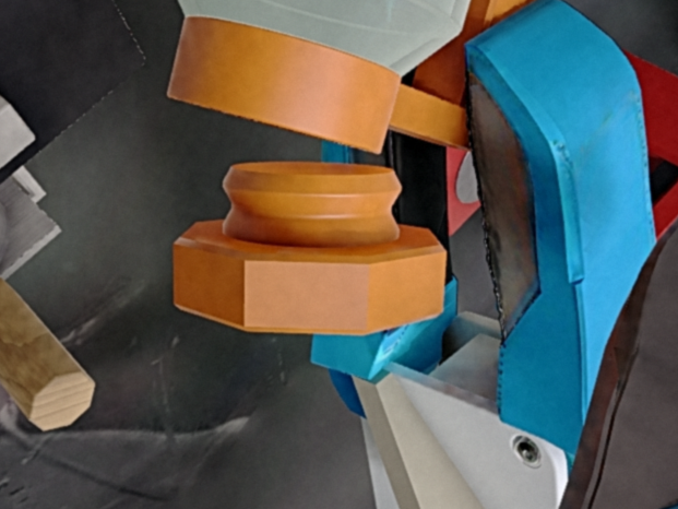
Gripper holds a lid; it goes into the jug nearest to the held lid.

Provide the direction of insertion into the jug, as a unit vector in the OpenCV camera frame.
[0.26, -0.95, -0.18]
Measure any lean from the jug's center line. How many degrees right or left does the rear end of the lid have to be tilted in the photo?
14° left.
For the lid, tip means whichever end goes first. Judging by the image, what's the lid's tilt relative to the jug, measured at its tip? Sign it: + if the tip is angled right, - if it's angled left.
-14°
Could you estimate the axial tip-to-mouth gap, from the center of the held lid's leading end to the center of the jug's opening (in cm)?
0.5 cm
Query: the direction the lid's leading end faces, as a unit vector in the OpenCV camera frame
[0.02, -0.97, -0.23]
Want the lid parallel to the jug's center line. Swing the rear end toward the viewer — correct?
Yes
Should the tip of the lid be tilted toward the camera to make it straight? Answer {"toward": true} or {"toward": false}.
{"toward": false}
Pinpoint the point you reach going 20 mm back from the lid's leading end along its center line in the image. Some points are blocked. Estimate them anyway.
[309, 284]
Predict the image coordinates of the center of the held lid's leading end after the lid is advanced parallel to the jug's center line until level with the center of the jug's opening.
[320, 137]
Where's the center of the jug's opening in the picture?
[274, 125]
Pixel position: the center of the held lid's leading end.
[312, 168]
